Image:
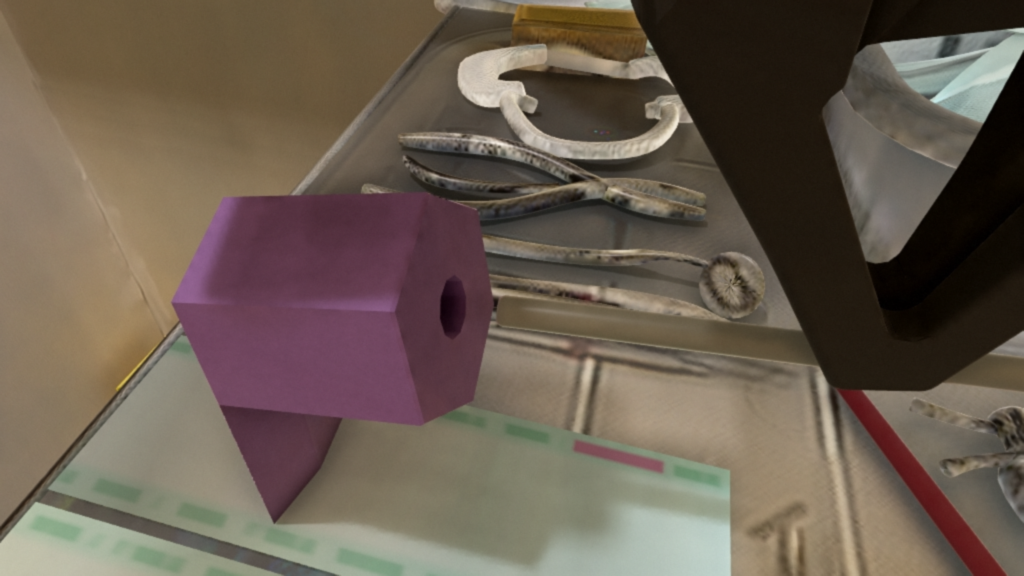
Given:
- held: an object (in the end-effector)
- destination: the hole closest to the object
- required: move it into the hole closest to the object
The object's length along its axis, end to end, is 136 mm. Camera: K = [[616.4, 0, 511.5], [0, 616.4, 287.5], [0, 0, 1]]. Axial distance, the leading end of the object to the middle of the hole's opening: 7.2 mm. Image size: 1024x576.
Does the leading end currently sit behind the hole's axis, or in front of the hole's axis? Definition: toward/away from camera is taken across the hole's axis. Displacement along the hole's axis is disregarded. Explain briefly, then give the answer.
Leading end at (498, 310), hole at (453, 307)
Gap along the axis ≈ 7.2 mm
Pushed straight in, it lands at (459, 308)
Its miss has a component of 5.8 px away from the viewer
Scale that way ≈ 2.28 px/mm
Offset = 5.8 / 2.28 = 2.5 mm
=> behind

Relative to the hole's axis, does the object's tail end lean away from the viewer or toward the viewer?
away

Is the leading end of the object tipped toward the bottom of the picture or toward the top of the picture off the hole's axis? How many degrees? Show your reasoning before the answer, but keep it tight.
Leading end at (498, 310)
50 mm back along its center line: (805, 348)
If it were straight, that would be at (823, 322)
The difference has a component of 27.4 px toward the bottom of the picture
At about 6.56 px/mm, that's 27.4 / 6.56 = 4.2 mm
Its tail end leans asin(4.2 / 50) = 5° that way, so its leading end points toward the top of the picture
=> 5° up

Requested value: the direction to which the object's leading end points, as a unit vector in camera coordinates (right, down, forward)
[-0.98, -0.12, 0.13]

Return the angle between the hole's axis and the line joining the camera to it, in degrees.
67

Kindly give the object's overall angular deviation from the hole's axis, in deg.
12
